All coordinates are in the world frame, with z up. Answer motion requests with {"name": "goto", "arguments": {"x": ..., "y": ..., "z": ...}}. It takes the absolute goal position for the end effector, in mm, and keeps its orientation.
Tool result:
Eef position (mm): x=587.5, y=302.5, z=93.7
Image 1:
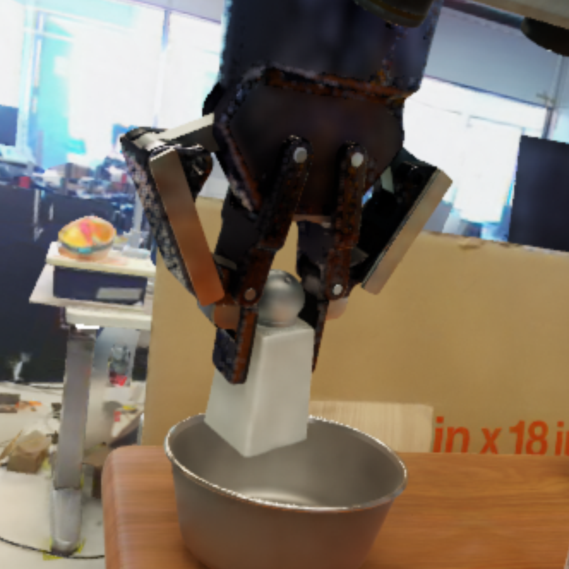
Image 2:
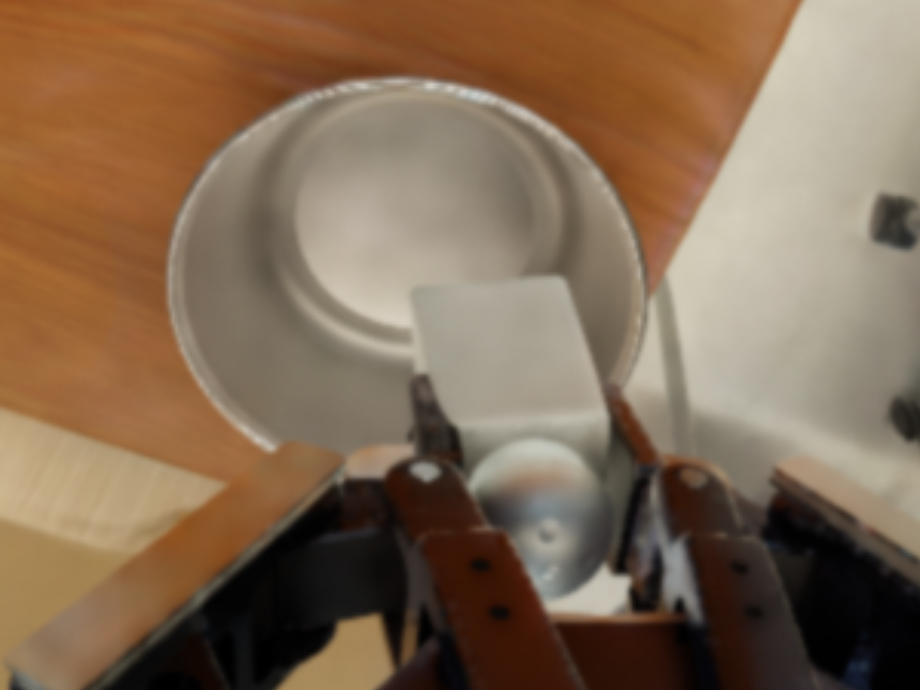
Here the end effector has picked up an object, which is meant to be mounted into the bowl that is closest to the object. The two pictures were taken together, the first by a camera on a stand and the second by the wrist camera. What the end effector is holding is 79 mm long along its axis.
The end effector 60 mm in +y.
{"name": "goto", "arguments": {"x": 587.5, "y": 362.5, "z": 93.7}}
